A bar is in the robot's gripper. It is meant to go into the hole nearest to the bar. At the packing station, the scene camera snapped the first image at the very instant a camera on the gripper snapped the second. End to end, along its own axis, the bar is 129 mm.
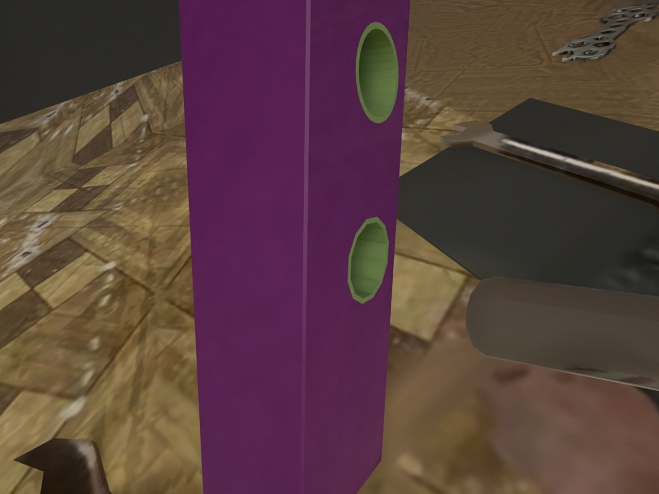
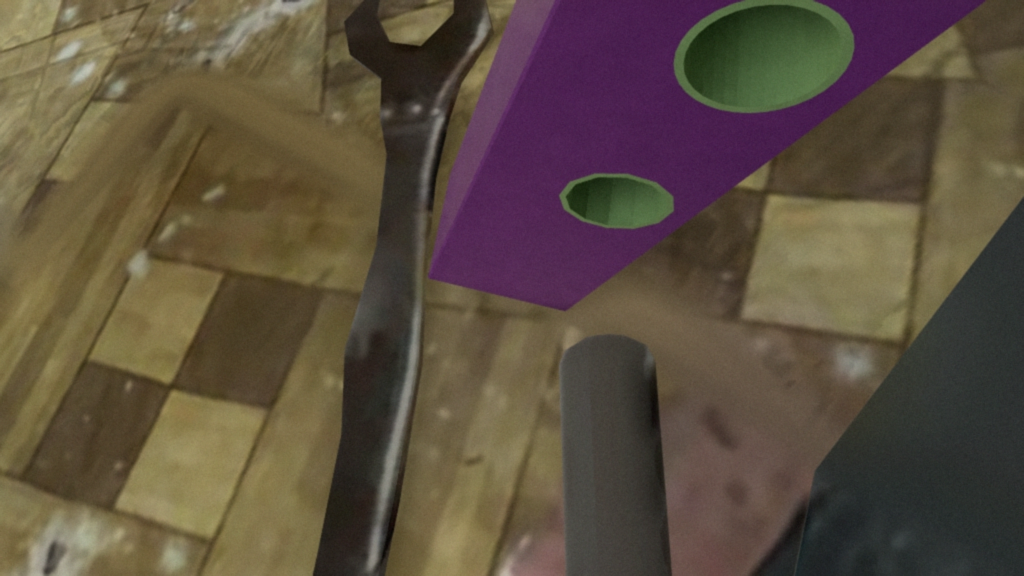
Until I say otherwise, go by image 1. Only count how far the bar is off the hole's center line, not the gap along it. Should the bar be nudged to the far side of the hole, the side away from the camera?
No
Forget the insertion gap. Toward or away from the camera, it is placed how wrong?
Too far away from the camera
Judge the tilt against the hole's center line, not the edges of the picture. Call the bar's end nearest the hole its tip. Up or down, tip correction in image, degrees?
Up 3°
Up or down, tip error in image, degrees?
Down 3°
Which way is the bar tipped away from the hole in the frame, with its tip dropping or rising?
dropping
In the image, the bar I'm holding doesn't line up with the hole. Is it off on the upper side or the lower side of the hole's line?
lower
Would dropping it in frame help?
No
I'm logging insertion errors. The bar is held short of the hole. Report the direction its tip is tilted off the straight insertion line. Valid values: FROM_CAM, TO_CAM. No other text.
TO_CAM
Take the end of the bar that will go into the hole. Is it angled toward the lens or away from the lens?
Toward the lens
